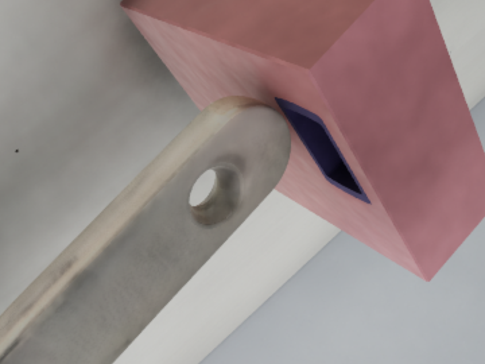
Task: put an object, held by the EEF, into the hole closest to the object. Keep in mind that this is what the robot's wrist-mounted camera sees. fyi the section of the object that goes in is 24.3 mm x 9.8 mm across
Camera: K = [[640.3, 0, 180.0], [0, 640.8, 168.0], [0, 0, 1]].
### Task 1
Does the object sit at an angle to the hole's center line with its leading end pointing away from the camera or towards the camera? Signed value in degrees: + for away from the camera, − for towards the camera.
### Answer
4
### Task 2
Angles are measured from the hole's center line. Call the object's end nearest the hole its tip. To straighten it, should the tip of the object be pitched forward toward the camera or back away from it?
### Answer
The tip should be pitched forward toward the camera.
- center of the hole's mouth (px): (324, 152)
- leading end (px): (274, 113)
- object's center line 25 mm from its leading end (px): (198, 193)
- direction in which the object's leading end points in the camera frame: [0.68, -0.70, 0.19]
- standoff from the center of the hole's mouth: 0.8 mm
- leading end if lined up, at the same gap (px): (321, 154)
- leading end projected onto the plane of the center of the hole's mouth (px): (276, 111)
